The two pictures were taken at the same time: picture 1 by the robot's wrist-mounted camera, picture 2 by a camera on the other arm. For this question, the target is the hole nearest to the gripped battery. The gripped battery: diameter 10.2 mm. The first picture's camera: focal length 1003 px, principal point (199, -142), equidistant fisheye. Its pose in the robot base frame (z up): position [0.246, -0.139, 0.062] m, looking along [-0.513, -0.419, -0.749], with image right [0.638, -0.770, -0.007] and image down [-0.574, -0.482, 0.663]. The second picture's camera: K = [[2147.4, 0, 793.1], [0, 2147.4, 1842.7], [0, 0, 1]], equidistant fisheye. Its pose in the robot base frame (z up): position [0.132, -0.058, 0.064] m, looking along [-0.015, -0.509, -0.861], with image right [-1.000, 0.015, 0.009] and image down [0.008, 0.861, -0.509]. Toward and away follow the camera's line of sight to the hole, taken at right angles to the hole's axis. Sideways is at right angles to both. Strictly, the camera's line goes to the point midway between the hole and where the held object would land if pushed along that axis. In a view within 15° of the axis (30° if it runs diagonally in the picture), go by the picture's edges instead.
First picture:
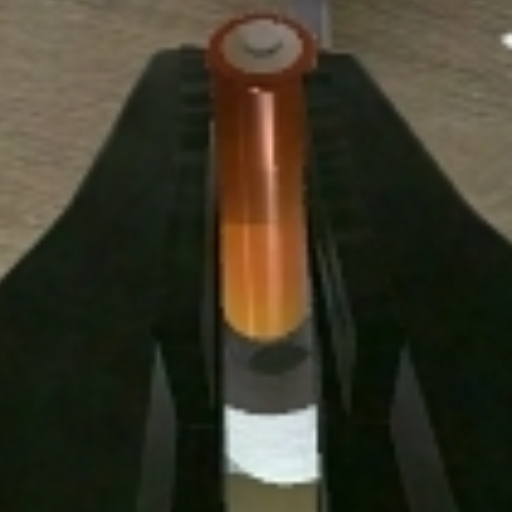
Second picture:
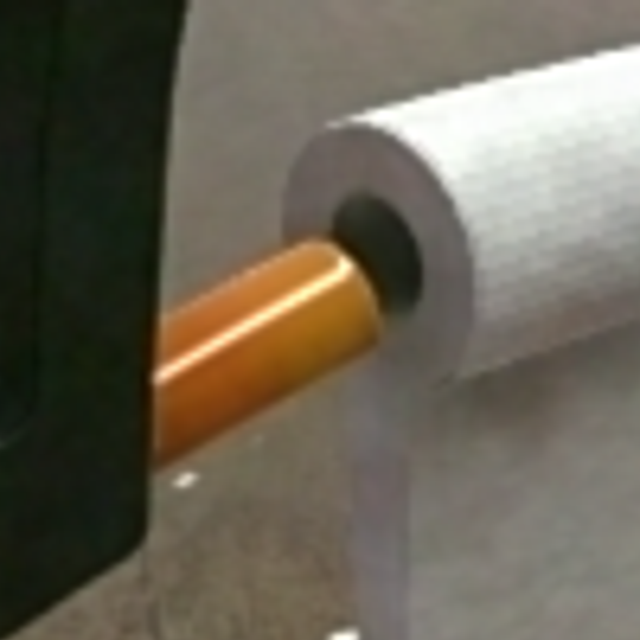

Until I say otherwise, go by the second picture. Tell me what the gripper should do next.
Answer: Tilt the gripped battery's back end 8.3° up in the image and 7.7° towards the camera, pivoting on its leading end. Move the gripped battery 1.9 mm up in the image. Then push it straight in.
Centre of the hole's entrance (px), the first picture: (271, 331)
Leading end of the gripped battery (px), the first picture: (265, 307)
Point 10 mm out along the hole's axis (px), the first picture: (265, 300)
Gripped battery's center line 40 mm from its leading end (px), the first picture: (262, 73)
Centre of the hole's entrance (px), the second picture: (374, 259)
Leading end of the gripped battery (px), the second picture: (343, 295)
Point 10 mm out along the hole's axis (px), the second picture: (266, 296)
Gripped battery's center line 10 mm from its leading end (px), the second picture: (233, 355)
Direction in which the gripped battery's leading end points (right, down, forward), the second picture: [0.71, -0.67, 0.19]
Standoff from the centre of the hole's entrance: 3.5 mm
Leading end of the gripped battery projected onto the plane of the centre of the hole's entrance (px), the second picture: (380, 282)
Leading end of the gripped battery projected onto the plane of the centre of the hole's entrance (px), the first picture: (267, 317)
